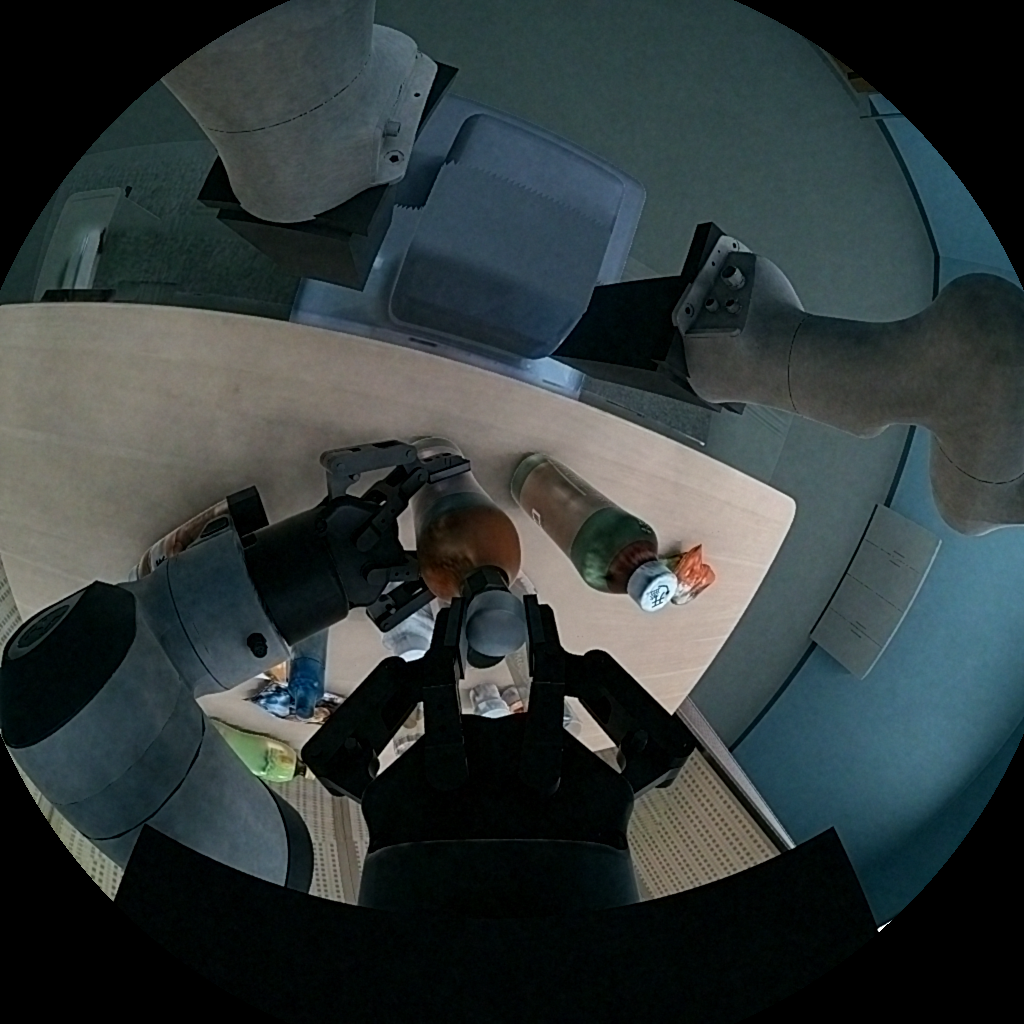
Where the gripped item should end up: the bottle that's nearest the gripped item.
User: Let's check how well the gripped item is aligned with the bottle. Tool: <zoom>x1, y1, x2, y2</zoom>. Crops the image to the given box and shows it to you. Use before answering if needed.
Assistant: <zoom>440, 550, 550, 660</zoom>
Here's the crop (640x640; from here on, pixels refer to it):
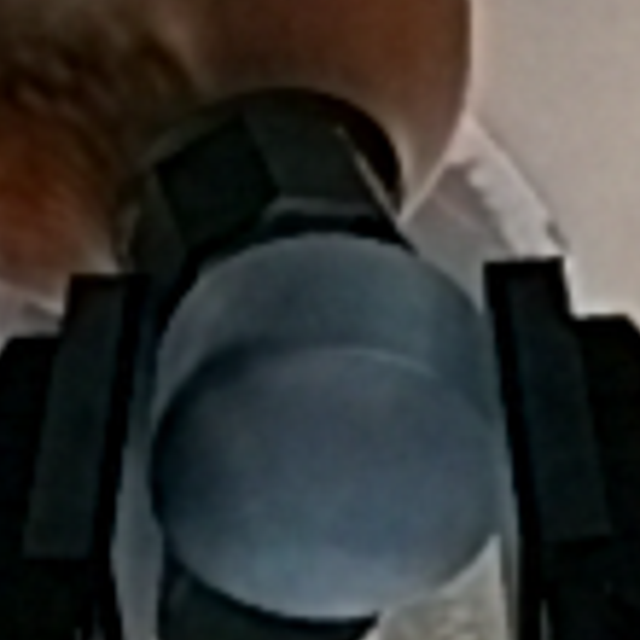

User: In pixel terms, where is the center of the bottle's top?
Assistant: [296, 306]

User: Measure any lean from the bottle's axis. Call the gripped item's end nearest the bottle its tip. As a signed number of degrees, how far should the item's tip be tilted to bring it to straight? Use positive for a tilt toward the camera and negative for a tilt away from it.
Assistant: +8°

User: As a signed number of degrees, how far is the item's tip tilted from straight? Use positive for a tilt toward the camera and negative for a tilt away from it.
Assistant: -8°

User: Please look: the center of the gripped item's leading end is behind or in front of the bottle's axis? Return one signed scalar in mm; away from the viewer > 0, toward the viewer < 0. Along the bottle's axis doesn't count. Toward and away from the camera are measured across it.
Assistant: 4.5

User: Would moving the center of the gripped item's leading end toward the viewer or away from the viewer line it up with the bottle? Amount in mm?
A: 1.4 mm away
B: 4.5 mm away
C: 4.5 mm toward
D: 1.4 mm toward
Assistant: C

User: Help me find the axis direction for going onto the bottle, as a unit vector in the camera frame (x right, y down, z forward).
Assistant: [-0.33, -0.41, 0.85]

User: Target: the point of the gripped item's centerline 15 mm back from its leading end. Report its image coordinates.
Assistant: [329, 479]

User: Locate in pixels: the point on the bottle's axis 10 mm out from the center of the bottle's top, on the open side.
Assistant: [330, 377]

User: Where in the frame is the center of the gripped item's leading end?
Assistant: [328, 367]

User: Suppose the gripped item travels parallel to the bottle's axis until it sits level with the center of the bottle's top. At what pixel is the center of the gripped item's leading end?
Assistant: [314, 339]

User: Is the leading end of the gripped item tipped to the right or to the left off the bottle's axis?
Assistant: Right
